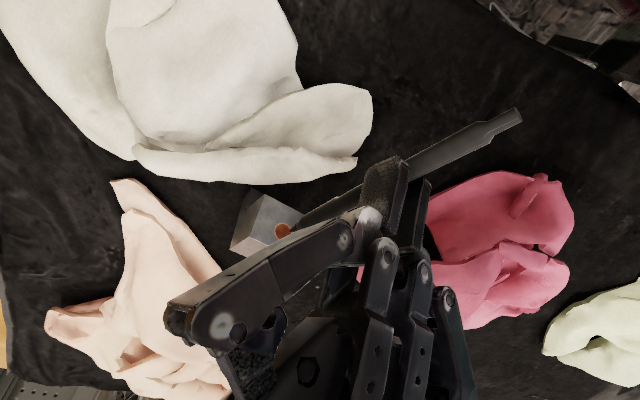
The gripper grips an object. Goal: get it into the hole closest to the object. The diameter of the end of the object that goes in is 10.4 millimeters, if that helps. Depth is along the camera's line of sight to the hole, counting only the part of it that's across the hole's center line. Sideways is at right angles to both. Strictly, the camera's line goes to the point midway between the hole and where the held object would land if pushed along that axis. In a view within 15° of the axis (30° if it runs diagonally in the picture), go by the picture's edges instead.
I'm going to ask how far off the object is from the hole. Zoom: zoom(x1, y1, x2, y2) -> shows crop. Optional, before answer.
zoom(240, 180, 340, 280)
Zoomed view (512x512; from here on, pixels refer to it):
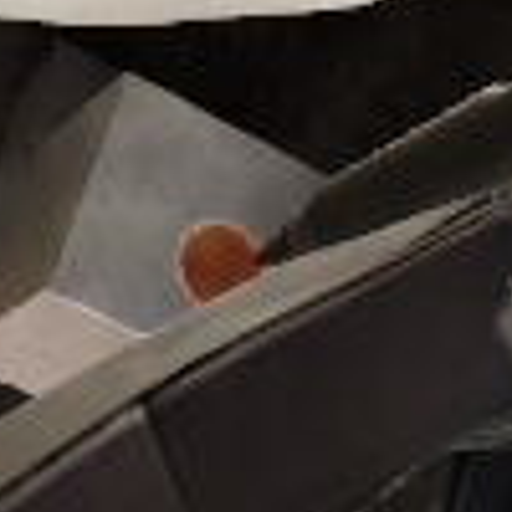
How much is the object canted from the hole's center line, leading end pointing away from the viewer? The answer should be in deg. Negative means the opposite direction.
-7
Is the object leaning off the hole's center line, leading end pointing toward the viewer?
yes
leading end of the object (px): (258, 261)
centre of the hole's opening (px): (221, 267)
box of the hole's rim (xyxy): [180, 224, 260, 310]
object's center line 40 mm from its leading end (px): (459, 159)
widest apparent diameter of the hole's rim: 89 px
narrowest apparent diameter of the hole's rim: 76 px
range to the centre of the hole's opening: 22.3 cm
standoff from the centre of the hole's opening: 8.4 mm
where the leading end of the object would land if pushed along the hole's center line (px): (229, 278)
